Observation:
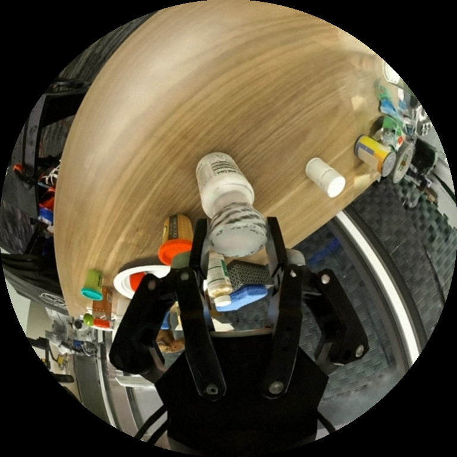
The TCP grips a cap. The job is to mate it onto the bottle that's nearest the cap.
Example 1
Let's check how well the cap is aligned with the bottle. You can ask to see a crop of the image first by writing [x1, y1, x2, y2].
[200, 160, 300, 260]
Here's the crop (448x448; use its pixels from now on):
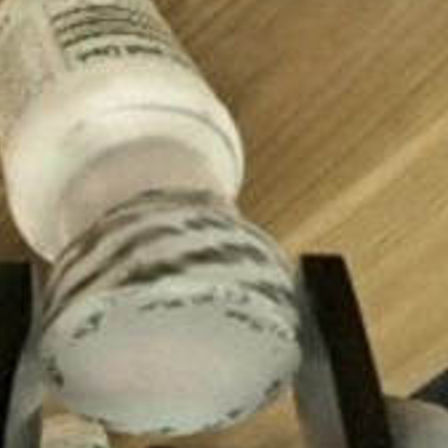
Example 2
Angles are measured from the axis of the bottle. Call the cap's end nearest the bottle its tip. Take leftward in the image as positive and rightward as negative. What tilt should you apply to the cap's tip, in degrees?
14.4°
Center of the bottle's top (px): (160, 259)
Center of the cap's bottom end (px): (169, 287)
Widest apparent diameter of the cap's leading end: 236 px
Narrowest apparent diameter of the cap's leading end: 158 px
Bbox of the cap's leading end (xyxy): [51, 198, 287, 356]
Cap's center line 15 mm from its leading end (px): (172, 362)
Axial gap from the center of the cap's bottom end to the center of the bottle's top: 7 mm
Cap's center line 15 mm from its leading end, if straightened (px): (197, 358)
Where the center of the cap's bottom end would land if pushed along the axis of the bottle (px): (157, 258)
